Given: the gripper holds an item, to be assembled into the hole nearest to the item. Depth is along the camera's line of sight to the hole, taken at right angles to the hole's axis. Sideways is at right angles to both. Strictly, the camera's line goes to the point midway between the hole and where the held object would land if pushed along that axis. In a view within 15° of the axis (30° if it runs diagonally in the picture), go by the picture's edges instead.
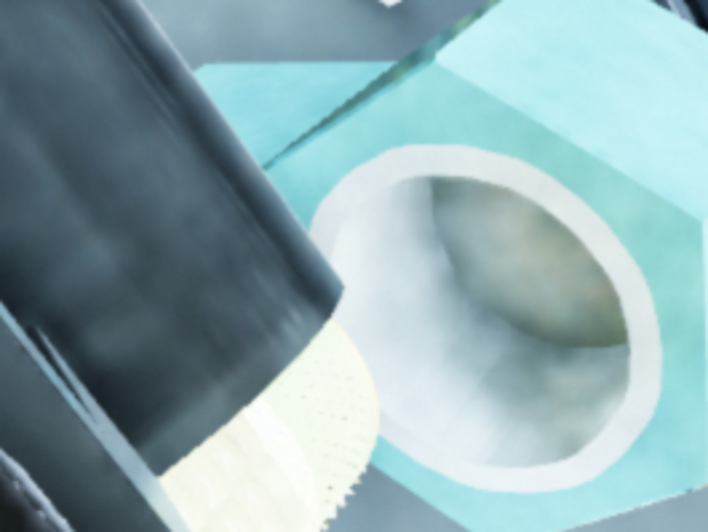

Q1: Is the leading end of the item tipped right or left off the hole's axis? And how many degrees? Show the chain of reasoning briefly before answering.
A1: Leading end at (260, 384)
10 mm back along its center line: (207, 444)
If it were straight, that would be at (199, 442)
The difference has a component of 6.9 px right
At about 11.21 px/mm, that's 6.9 / 11.21 = 0.6 mm
Its tail end leans asin(0.6 / 10) = 3° that way, so its leading end points left
=> 3° left

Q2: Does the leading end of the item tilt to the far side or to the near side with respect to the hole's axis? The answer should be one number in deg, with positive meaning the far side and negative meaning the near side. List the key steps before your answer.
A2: If it were straight, the item would be seen about 48° from end-on
It's seen about 45° from end-on
Its tail end leans 48 - 45 = 3° to the near side, so its leading end points to the far side
=> 3

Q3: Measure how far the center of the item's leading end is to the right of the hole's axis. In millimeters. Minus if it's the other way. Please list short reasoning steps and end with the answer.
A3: Leading end at (260, 384), hole at (472, 329)
Gap along the axis ≈ 21.7 mm
Pushed straight in, it lands at (371, 276)
Its miss has a component of 110.0 px left
Scale that way ≈ 9.57 px/mm
Offset = 110.0 / 9.57 = 11.5 mm
=> -11.5
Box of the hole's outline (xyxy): [328, 175, 630, 467]
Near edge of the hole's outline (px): (570, 228)
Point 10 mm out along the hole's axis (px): (428, 380)
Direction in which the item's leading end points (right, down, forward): [0.54, -0.42, 0.73]
